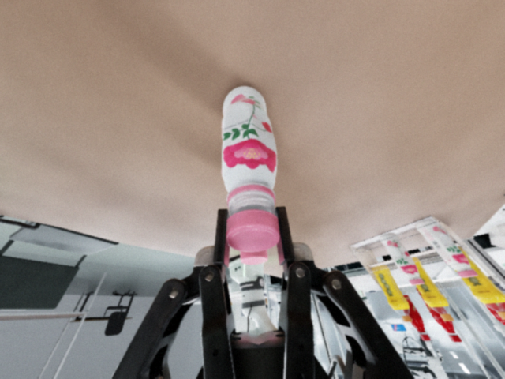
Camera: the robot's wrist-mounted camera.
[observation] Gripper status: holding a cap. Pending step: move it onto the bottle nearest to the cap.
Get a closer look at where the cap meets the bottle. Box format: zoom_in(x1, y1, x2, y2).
zoom_in(200, 170, 300, 270)
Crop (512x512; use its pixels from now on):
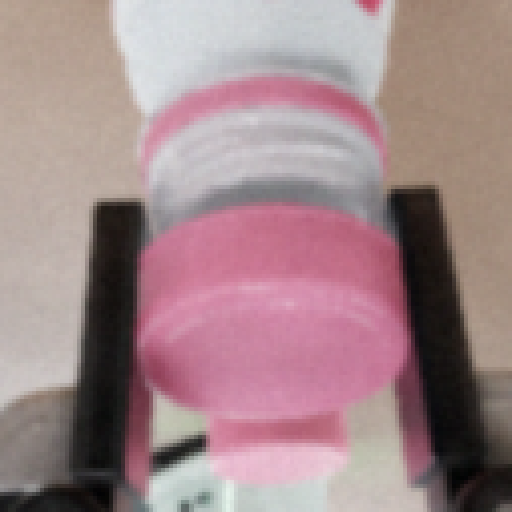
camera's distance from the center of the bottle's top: 12.5 cm
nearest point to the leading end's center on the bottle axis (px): (273, 288)
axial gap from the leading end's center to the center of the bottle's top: 8.9 mm
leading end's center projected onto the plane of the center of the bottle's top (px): (266, 235)
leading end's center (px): (269, 287)
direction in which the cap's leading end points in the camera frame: [-0.04, -0.70, 0.71]
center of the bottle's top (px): (269, 236)
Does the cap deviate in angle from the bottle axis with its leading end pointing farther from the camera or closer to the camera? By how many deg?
6 deg farther
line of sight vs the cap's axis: 58 deg
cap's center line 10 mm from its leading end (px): (273, 350)
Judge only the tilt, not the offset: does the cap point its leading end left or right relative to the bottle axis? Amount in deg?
1 deg right
